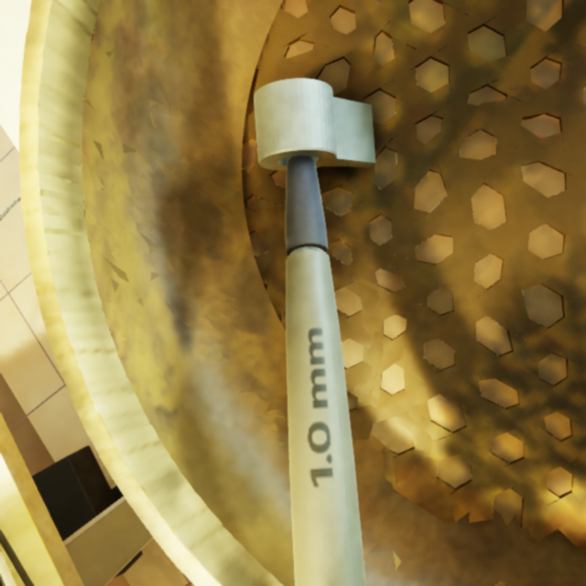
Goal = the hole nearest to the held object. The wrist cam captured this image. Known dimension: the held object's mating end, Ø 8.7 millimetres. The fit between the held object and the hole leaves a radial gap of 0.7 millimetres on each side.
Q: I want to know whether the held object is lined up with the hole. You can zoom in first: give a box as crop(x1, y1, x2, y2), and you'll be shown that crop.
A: crop(220, 130, 370, 280)
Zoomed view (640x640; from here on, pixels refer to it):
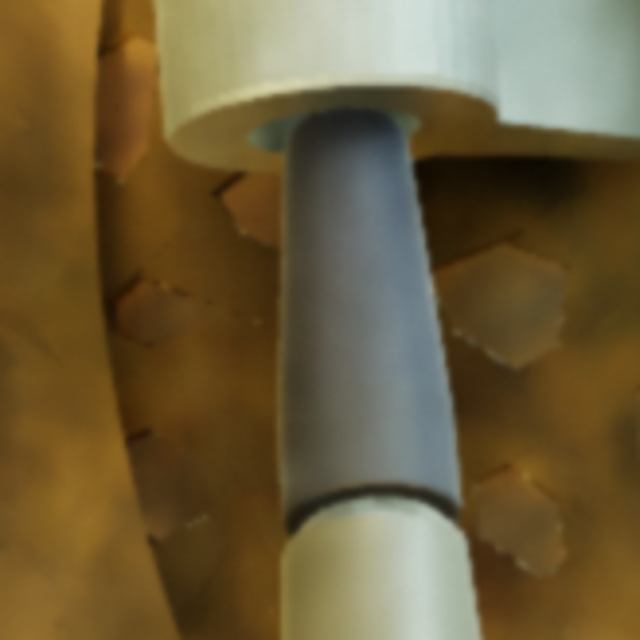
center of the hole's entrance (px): (333, 132)
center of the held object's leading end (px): (345, 140)
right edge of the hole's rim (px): (420, 125)
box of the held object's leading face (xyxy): [282, 102, 407, 176]
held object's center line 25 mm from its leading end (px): (374, 540)
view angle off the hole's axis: 76°
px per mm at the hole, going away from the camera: 4.4
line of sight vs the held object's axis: 55°
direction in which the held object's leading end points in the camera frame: [-0.06, -0.94, 0.34]
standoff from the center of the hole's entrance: 0.11 cm
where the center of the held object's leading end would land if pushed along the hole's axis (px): (343, 120)
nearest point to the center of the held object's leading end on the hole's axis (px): (335, 151)
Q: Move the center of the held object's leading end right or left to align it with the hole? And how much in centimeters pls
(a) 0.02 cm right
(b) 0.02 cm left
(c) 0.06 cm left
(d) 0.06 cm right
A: c
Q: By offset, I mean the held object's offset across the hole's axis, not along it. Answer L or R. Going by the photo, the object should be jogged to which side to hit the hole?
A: L
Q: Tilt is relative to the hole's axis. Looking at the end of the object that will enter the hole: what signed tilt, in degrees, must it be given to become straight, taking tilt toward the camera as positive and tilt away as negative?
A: 21°
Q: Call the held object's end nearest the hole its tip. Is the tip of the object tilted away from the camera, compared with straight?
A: Yes
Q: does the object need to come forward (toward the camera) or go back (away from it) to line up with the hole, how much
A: back, 2.4 mm
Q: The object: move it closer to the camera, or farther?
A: Farther
